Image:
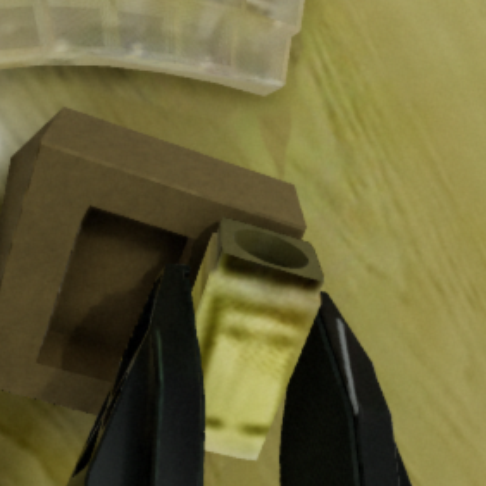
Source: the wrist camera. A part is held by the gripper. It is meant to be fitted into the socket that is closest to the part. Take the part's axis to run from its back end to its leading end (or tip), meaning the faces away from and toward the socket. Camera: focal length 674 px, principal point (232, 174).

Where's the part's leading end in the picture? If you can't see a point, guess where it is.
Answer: (235, 310)
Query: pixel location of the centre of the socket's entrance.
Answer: (113, 303)
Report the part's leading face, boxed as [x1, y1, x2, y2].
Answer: [161, 213, 314, 399]
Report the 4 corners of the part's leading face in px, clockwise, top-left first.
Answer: (218, 213), (314, 242), (251, 399), (161, 375)
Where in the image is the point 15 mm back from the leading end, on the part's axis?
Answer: (239, 348)
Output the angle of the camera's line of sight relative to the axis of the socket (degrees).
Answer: 34
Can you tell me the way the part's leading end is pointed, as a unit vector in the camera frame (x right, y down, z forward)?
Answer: [-0.05, -0.29, 0.96]
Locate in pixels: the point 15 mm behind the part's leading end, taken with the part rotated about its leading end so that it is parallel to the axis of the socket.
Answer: (238, 354)
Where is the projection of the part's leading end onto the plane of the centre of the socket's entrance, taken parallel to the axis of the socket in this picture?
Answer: (235, 300)
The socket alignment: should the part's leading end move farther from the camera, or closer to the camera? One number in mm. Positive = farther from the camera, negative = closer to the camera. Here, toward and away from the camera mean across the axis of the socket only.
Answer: 3
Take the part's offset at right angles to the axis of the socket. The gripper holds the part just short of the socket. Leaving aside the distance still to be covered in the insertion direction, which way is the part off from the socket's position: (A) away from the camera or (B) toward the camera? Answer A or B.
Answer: B
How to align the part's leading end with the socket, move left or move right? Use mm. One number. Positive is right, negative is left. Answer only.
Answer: -27
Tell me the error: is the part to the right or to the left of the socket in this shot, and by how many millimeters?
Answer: To the right, 27 millimeters
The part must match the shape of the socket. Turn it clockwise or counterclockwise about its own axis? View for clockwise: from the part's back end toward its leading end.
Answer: clockwise
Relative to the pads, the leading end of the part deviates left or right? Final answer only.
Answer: right
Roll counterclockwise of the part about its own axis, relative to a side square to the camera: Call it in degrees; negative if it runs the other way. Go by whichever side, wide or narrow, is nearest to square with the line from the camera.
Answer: -24
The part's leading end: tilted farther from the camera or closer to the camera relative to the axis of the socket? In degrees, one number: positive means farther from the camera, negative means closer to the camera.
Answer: 6
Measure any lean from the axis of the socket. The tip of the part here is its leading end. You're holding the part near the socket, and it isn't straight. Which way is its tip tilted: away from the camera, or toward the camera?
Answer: away
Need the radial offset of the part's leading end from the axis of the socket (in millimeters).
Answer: 27
